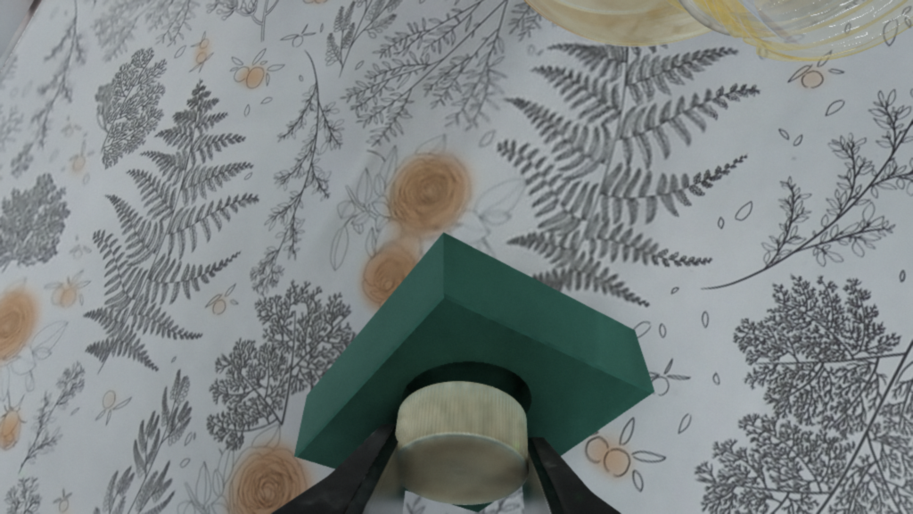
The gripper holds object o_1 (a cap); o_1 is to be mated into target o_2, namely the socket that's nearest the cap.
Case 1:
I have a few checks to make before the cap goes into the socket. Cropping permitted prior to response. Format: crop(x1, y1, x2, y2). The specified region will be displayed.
crop(320, 264, 570, 514)
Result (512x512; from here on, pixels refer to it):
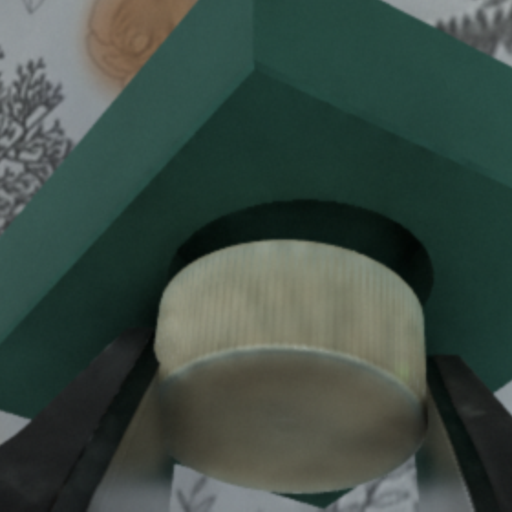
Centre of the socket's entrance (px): [300, 284]
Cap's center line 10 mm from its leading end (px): [287, 399]
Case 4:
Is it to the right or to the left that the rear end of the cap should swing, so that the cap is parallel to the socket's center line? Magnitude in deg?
Right, 3.6 degrees
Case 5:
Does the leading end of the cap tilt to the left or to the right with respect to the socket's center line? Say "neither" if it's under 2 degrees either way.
Right
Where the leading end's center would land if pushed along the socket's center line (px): [290, 293]
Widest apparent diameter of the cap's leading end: 263 px
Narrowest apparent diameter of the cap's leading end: 152 px
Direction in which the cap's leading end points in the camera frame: [0.05, -0.65, 0.76]
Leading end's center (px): [291, 320]
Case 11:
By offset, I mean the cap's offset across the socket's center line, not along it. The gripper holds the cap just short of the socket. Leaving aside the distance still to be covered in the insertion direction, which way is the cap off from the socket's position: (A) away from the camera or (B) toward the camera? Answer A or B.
A
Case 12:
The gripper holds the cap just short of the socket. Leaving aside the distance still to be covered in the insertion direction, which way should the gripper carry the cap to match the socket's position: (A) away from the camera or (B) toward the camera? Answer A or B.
B
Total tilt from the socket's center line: 3.6 degrees
